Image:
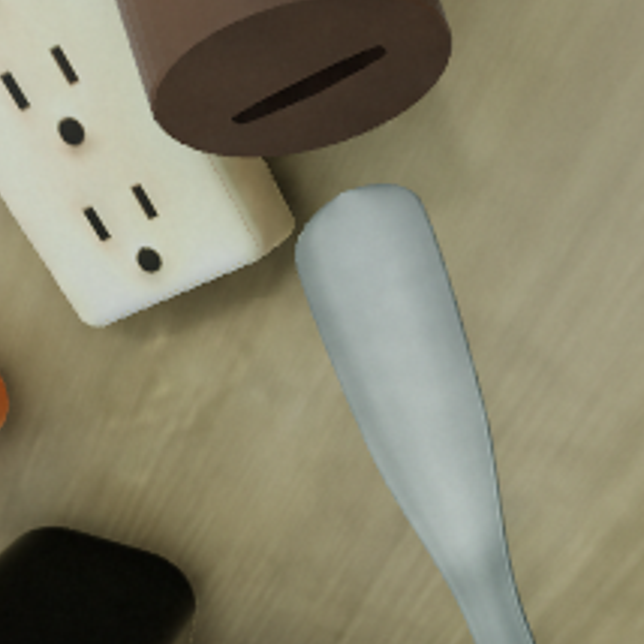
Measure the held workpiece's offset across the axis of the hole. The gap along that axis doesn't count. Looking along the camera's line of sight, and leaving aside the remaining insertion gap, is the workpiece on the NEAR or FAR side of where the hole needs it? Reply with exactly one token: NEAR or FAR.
FAR
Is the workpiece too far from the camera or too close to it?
Too far from the camera, by 4.1 mm.
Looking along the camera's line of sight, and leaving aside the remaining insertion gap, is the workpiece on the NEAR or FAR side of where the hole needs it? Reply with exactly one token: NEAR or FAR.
FAR
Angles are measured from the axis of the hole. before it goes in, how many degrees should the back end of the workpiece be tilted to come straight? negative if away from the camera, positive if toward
-2°
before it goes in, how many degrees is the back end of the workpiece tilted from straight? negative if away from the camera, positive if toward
+2°
